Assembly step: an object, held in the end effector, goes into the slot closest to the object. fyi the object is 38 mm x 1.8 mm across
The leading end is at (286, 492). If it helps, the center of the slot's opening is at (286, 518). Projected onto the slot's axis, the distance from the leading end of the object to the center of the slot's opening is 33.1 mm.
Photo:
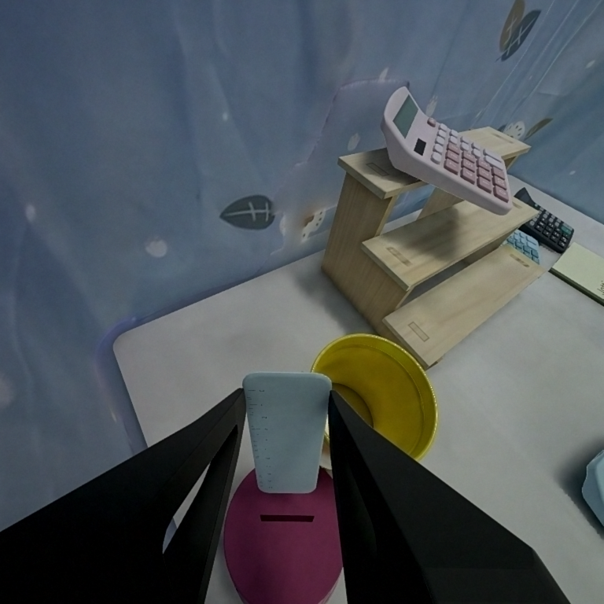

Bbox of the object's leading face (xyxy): [264, 490, 309, 494]
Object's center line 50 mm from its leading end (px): (287, 456)
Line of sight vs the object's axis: 18°
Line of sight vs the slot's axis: 18°
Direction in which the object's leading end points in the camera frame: [-0.03, 0.83, 0.56]
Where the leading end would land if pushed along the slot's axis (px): (287, 513)

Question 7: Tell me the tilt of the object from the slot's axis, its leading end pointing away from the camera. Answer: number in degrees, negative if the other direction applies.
+3

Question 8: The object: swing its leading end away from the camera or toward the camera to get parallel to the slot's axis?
Toward

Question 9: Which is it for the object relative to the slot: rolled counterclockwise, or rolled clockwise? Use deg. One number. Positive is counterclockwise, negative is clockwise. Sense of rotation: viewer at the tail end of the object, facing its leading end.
+1

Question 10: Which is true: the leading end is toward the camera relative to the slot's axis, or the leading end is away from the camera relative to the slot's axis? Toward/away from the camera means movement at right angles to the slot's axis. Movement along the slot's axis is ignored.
Away

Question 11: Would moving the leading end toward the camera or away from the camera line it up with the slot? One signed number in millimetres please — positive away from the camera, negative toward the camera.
-3.0

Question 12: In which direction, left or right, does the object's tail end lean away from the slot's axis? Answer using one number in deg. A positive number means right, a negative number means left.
+1
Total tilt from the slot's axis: 3°
